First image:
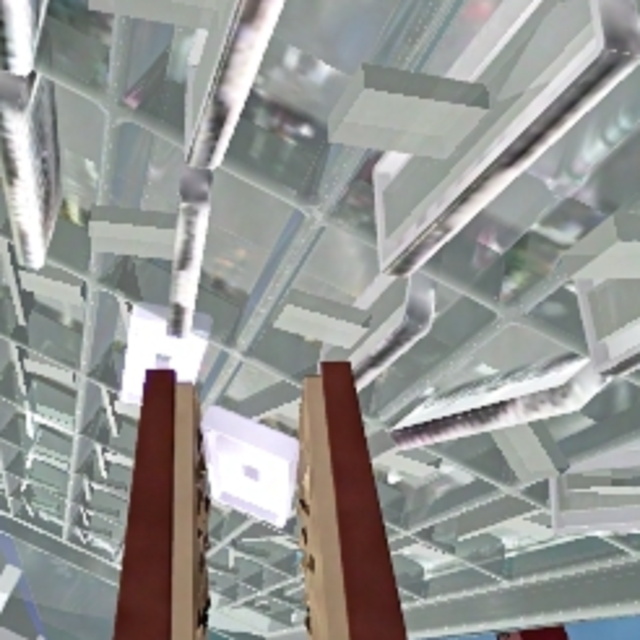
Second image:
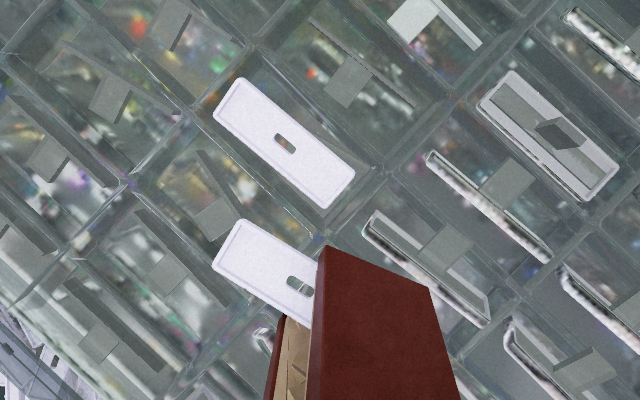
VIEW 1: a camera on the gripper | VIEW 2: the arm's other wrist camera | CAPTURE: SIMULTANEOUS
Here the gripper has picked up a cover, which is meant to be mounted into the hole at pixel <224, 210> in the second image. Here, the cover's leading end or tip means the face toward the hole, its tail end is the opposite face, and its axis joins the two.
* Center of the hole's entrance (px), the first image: [273, 427]
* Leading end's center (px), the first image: [255, 462]
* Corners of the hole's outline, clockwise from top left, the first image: [240, 359], [368, 423], [299, 479], [198, 430]
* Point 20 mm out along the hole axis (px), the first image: [224, 535]
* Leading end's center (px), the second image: [300, 285]
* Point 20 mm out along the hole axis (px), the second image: [198, 216]
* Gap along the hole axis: 14.2 mm
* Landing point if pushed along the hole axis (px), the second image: [305, 271]
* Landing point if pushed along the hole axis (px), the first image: [295, 375]

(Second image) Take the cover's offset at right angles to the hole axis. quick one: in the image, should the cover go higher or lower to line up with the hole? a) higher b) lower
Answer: a

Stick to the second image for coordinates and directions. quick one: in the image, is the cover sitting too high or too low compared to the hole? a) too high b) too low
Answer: b

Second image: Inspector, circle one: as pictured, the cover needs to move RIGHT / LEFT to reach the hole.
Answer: Left

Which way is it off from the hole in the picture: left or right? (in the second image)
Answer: Right

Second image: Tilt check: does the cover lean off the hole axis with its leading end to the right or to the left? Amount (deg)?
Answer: 1° right

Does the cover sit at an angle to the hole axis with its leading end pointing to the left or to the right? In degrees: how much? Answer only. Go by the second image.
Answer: 1° right

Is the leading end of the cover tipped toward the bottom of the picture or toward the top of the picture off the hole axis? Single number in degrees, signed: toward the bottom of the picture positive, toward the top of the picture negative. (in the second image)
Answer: 1

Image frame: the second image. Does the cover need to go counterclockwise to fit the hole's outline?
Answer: No

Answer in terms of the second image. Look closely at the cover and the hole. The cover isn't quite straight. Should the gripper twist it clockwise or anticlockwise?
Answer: clockwise

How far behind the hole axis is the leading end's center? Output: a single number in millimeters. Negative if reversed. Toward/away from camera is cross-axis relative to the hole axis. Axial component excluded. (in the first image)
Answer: -24.6

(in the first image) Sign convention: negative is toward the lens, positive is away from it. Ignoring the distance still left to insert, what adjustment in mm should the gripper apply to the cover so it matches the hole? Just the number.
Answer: 24.6

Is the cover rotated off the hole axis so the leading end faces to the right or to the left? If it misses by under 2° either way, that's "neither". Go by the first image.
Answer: neither
